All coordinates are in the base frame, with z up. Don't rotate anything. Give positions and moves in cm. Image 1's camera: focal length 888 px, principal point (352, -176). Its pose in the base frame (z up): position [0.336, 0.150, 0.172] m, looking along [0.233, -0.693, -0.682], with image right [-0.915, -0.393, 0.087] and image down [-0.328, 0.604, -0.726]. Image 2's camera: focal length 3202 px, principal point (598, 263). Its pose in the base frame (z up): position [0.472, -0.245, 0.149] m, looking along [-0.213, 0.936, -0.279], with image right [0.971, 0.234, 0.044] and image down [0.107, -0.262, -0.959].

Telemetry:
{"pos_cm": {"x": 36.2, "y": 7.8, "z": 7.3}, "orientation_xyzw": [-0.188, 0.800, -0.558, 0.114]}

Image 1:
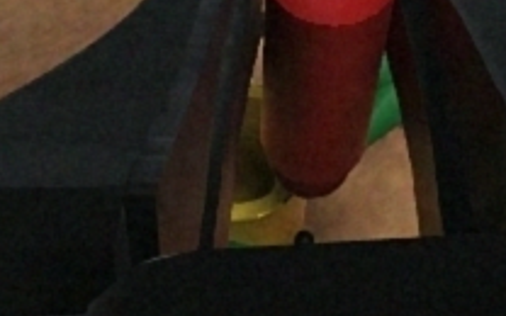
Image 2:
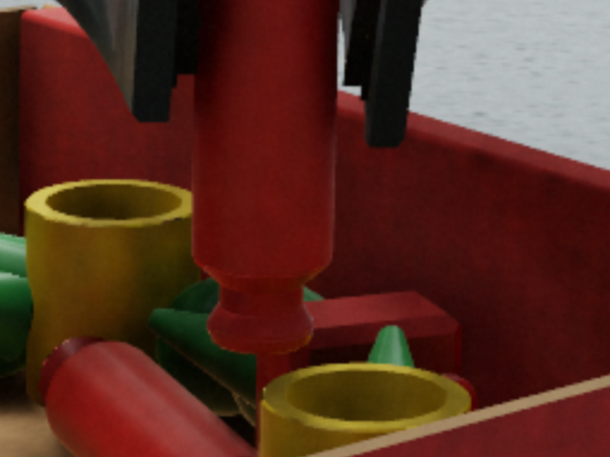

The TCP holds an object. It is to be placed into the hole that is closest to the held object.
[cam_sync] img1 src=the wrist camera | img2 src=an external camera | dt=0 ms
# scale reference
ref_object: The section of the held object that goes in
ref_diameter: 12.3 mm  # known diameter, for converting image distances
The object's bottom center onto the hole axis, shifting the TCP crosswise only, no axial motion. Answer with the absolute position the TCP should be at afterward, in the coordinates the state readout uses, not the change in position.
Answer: {"x": 37.5, "y": 7.8, "z": 7.3}
